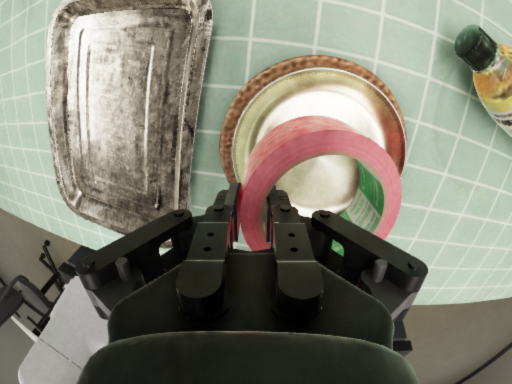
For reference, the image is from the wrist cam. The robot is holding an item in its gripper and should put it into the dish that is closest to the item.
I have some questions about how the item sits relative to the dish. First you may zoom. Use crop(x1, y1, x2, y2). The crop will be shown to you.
crop(170, 40, 460, 330)
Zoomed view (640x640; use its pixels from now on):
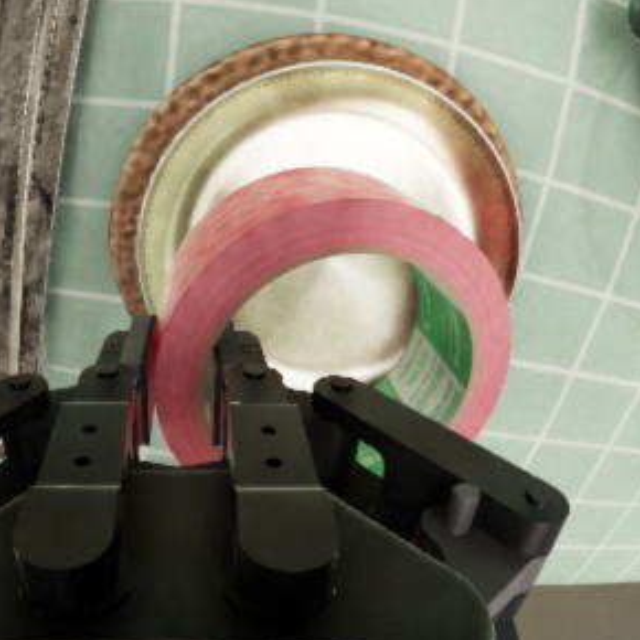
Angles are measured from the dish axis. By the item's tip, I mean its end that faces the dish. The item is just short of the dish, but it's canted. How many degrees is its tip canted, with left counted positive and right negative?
+8.6°
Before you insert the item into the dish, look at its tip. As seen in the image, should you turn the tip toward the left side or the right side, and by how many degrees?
The right side, 8.6 degrees
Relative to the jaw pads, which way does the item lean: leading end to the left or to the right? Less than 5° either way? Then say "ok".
ok
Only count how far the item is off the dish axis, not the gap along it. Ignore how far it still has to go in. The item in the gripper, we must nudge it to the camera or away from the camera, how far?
To the camera, 11.5 mm.
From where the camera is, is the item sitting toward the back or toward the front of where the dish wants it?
back
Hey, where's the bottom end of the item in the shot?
(313,318)
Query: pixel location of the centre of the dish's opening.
(336,269)
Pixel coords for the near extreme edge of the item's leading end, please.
(279,170)
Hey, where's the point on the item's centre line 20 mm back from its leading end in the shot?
(326,347)
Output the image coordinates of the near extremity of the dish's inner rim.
(292,73)
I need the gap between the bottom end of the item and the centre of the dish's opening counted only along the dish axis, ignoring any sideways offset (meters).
0.0106 m
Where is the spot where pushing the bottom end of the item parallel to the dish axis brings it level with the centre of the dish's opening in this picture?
(311,305)
